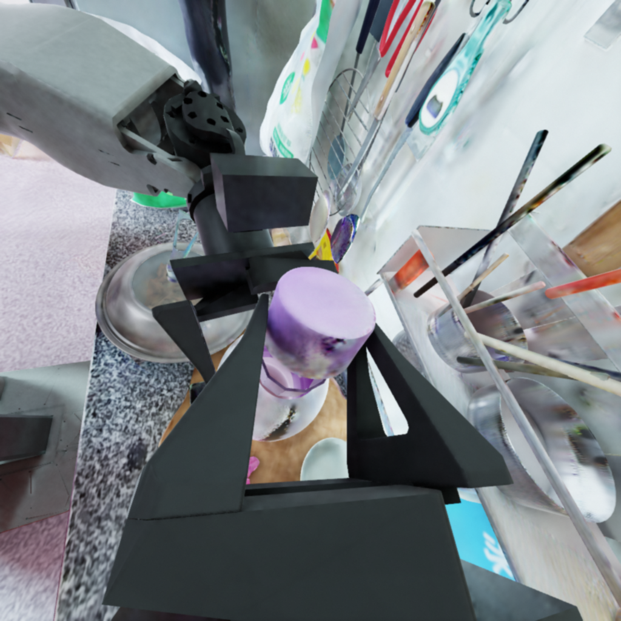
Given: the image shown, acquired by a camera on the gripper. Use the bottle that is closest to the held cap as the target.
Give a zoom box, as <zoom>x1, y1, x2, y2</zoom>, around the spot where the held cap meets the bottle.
<zoom>190, 270, 380, 460</zoom>
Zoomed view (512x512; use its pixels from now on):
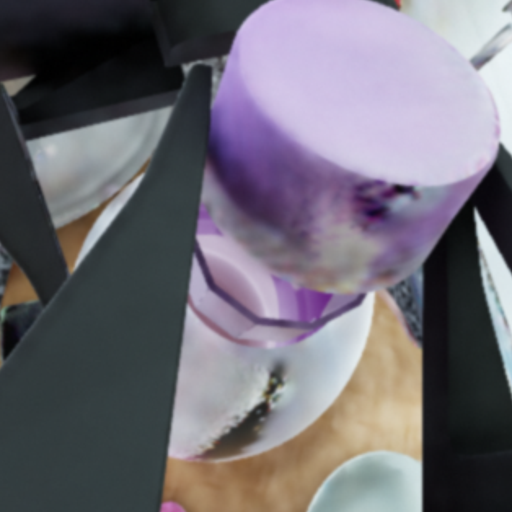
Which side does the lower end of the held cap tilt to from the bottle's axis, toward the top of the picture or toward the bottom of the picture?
down
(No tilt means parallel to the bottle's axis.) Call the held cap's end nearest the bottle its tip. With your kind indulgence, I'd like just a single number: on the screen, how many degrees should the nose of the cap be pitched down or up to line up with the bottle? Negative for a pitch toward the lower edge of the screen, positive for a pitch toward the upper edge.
+19°
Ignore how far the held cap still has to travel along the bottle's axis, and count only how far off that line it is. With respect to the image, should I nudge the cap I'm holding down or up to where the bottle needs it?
down
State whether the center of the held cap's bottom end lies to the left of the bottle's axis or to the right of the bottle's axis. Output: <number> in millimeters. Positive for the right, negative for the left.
3
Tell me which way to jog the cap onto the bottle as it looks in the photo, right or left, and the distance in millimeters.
Left, 3 millimeters
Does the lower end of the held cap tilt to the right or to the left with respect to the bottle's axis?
left
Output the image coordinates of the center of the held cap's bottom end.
(322, 178)
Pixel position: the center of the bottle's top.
(293, 221)
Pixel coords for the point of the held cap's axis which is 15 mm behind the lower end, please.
(348, 126)
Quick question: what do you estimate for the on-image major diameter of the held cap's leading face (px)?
256 px
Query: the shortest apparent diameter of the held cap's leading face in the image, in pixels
189 px
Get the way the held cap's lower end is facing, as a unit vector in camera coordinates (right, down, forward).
[-0.32, 0.69, 0.65]
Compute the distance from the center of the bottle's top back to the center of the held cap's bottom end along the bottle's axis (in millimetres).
12 mm
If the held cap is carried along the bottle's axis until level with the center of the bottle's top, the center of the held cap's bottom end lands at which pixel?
(306, 197)
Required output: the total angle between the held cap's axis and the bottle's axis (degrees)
19°
